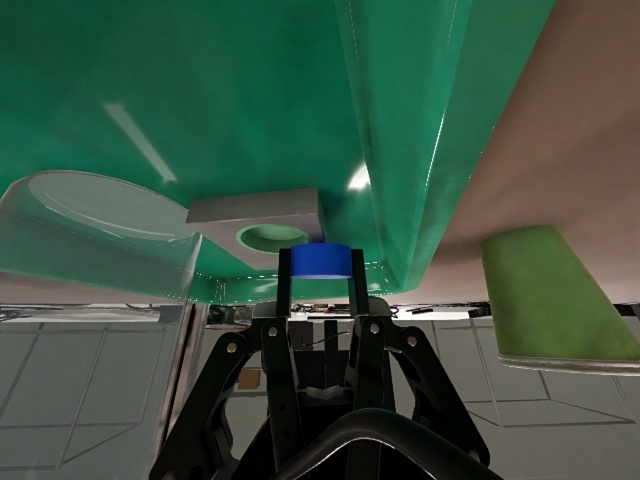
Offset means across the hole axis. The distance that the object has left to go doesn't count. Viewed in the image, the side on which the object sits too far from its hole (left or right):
Right

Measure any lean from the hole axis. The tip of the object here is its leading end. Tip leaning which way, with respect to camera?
Toward the camera.
